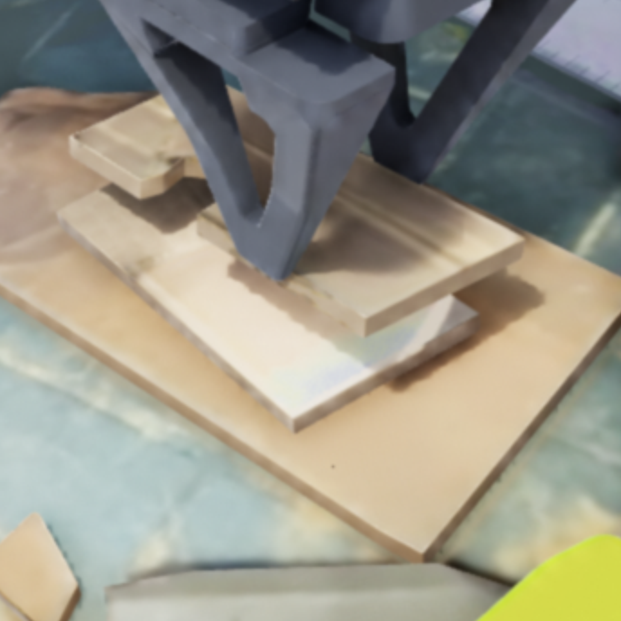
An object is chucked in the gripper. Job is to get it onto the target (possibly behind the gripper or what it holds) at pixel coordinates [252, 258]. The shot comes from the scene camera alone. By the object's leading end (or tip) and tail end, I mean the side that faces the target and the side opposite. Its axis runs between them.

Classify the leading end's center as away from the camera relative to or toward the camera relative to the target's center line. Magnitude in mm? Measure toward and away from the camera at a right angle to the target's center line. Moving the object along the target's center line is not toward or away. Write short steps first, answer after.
Leading end at [278, 203], target at [252, 258]
Gap along the axis ≈ 20.3 mm
Pushed straight on, it lands at [285, 257]
Its miss has a component of 3.0 px toward the camera
Scale that way ≈ 2.9 px/mm
Offset = 3.0 / 2.9 = 1.0 mm
Answer: Toward, 1.0 mm
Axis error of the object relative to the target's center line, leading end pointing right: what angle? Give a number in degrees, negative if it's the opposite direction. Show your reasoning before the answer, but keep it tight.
Leading end at [278, 203]
10 mm back along its center line: [277, 170]
If it were straight, that would be at [274, 175]
The difference has a component of 3.5 px right
At about 4.18 px/mm, that's 3.5 / 4.18 = 0.8 mm
Its tail end leans asin(0.8 / 10) = 5° that way, so its leading end points left
Answer: -5
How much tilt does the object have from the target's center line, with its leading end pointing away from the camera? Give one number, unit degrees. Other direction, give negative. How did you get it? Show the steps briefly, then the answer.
Leading end at [278, 203]
10 mm back along its center line: [277, 170]
If it were straight, that would be at [274, 175]
The difference has a component of 5.4 px away from the camera
At about 2.91 px/mm, that's 5.4 / 2.91 = 1.9 mm
Its tail end leans asin(1.9 / 10) = 11° that way, so its leading end points toward the camera
Answer: -11
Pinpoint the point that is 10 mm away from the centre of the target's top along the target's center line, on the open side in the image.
[248, 232]
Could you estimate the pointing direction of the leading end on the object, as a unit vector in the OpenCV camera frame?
[0.13, 0.82, 0.56]
